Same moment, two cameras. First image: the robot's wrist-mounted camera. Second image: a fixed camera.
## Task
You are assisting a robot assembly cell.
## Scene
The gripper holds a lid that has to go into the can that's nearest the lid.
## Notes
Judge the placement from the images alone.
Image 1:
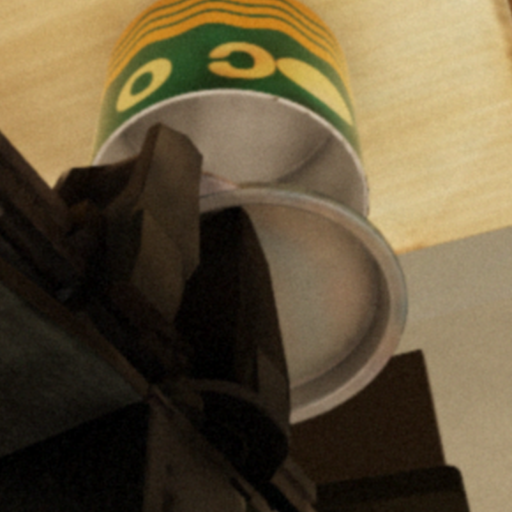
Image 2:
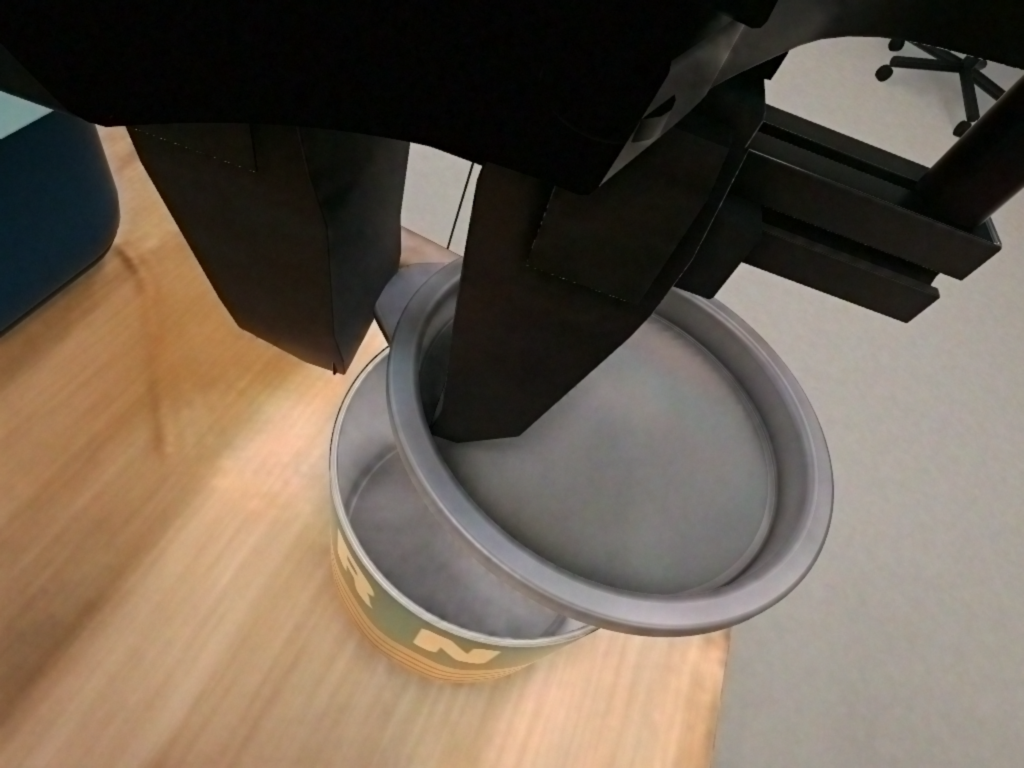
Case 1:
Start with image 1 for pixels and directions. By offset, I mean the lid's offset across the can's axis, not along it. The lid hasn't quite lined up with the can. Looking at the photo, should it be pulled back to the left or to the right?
It should be pulled back to the left.
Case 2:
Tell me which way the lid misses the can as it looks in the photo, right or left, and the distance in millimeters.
Right, 4 millimeters
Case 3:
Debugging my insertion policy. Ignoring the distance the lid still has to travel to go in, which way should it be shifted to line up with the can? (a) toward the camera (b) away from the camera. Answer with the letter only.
a
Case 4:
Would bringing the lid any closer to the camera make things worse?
No
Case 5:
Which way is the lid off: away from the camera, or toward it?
away
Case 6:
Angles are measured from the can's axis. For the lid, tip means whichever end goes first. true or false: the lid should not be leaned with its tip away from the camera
true
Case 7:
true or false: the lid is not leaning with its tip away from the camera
false
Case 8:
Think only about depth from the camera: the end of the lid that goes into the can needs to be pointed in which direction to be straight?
Toward the camera
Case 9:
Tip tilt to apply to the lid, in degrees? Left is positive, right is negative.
-5°
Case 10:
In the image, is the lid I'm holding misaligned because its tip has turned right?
No
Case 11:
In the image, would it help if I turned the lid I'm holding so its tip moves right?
Yes
